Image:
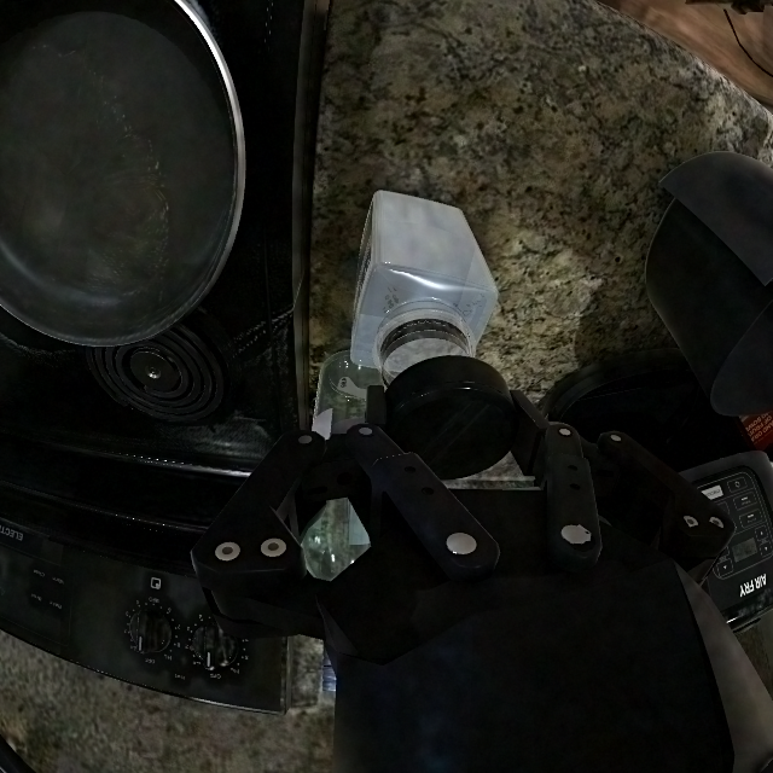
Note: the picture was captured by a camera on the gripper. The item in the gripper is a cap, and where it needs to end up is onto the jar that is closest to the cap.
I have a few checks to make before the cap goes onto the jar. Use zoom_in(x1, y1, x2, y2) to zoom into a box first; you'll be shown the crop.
zoom_in(300, 250, 550, 500)
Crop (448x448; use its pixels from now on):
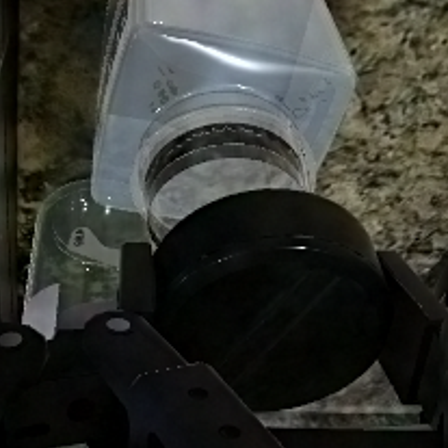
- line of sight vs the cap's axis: 44 deg
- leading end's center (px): (262, 280)
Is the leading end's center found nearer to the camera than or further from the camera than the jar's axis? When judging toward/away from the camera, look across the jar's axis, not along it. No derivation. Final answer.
nearer
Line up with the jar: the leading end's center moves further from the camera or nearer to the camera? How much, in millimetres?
13 mm further
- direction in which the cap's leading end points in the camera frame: [-0.01, -0.65, 0.76]
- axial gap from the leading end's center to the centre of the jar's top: 34 mm
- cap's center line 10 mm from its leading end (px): (267, 310)
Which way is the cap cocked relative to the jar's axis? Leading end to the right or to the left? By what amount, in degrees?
1 deg left
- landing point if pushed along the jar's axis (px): (247, 184)
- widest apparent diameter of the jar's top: 171 px
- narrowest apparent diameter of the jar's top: 122 px
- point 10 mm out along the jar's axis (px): (231, 246)
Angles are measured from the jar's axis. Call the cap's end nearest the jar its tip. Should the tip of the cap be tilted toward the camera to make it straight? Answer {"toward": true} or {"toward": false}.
{"toward": true}
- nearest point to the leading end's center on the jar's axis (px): (240, 315)
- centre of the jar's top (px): (228, 220)
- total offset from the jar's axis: 14 mm
